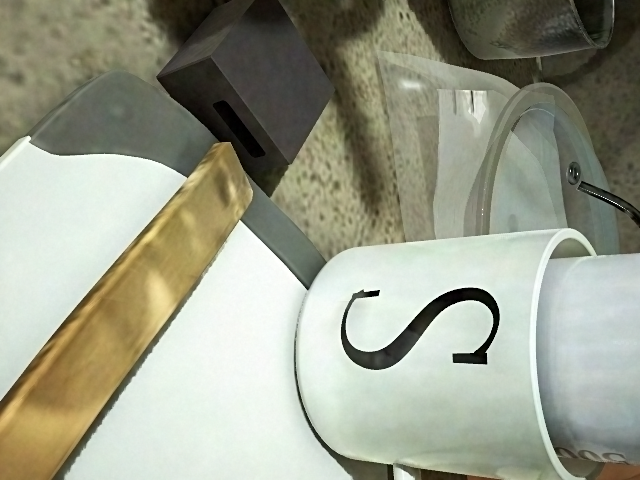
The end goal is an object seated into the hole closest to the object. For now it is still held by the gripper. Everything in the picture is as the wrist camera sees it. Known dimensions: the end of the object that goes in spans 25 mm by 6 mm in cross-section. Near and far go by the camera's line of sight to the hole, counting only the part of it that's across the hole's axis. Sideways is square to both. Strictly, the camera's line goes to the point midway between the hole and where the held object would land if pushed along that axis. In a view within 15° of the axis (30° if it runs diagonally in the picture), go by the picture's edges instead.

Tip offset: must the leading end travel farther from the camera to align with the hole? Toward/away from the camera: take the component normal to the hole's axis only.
no
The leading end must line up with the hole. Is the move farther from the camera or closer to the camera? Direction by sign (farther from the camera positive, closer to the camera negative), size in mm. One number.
-5
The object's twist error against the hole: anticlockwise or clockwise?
The twist error is clockwise.
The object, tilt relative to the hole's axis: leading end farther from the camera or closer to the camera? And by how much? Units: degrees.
farther, 19.4°
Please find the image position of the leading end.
(236, 168)
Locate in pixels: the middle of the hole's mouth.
(239, 130)
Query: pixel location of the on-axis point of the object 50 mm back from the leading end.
(180, 243)
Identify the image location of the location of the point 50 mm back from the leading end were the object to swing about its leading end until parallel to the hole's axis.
(167, 273)
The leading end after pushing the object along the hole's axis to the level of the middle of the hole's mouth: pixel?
(250, 147)
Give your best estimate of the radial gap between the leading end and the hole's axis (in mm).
8 mm
